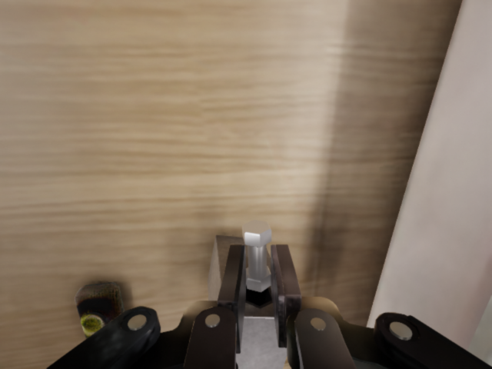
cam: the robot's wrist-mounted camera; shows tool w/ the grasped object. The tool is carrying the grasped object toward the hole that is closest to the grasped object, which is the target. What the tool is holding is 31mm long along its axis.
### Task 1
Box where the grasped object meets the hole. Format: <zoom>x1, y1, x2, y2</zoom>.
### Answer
<zoom>200, 210, 340, 350</zoom>
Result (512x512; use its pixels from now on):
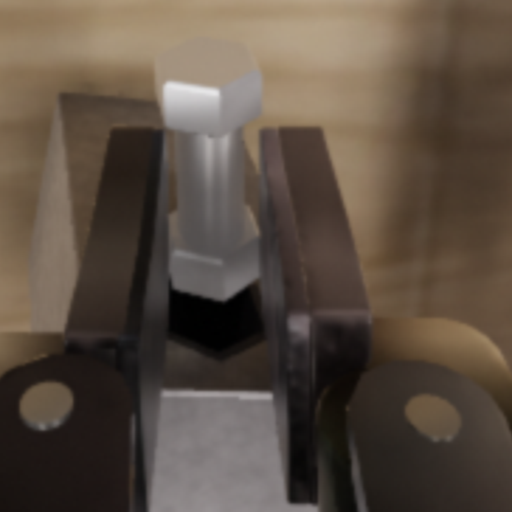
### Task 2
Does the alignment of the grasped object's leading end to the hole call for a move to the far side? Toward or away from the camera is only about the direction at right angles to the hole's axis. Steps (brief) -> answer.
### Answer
Leading end at (212, 267), hole at (204, 306)
Gap along the axis ≈ 4.2 mm
Pushed straight in, it lands at (206, 293)
Its miss has a component of 12.7 px to the far side
Scale that way ≈ 4.96 px/mm
Offset = 12.7 / 4.96 = 2.6 mm
Answer: No
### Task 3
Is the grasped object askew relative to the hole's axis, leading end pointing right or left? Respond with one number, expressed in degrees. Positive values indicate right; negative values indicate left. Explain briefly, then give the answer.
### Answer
Leading end at (212, 267)
30 mm back along its center line: (207, 69)
If it were straight, that would be at (262, 62)
The difference has a component of 50.8 px left
At about 8.29 px/mm, that's 50.8 / 8.29 = 6.1 mm
Its back end leans asin(6.1 / 30) = 12° that way, so its leading end points right
Answer: 12
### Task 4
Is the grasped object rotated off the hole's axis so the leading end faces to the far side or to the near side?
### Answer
Far side
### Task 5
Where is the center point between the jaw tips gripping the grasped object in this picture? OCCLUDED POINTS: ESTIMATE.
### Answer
(213, 183)
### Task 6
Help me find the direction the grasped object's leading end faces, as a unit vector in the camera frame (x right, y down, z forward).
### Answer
[0.04, 0.93, 0.37]
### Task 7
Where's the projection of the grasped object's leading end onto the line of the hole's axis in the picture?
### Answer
(211, 279)
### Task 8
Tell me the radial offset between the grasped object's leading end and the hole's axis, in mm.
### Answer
2.6
